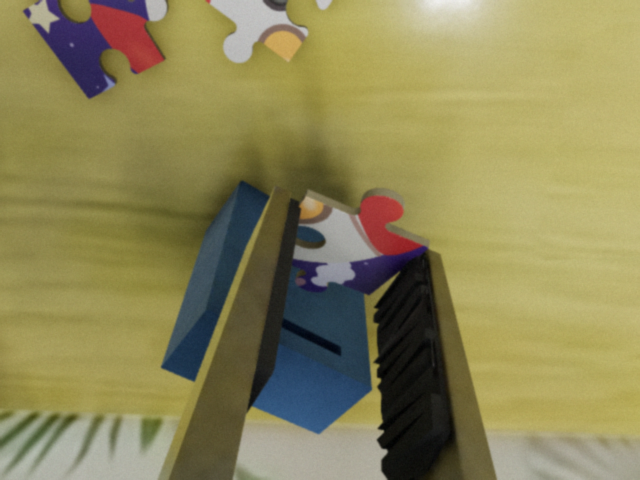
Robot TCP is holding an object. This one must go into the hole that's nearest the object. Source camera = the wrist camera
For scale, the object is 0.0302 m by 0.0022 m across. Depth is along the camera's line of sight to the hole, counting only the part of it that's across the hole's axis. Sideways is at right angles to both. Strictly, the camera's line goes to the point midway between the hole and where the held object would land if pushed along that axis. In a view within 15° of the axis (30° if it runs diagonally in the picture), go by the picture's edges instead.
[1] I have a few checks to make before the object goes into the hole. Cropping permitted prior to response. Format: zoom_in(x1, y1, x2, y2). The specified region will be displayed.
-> zoom_in(190, 50, 540, 400)
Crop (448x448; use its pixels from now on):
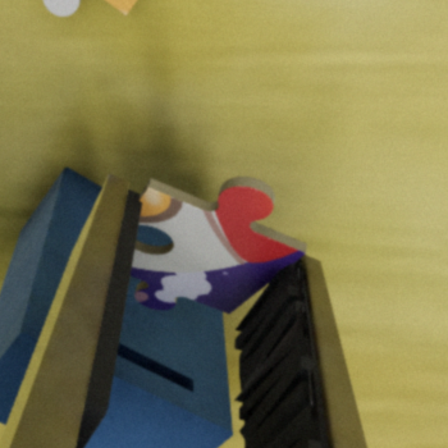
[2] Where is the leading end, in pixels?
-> [148, 303]
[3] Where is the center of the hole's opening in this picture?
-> [137, 358]
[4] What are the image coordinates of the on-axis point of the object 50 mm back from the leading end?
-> [256, 189]
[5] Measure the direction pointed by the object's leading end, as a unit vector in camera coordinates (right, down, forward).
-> [-0.36, 0.44, 0.82]
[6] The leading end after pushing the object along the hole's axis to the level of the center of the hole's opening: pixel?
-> [117, 337]
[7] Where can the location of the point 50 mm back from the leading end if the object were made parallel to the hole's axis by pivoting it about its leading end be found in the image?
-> [300, 136]
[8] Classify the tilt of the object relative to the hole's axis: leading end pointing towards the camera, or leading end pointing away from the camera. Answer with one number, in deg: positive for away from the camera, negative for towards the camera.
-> 26.2
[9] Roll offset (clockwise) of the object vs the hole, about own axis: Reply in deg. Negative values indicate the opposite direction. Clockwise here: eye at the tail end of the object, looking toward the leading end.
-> 0.0
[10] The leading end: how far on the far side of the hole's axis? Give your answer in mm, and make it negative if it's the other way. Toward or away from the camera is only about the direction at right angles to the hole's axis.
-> 0.7
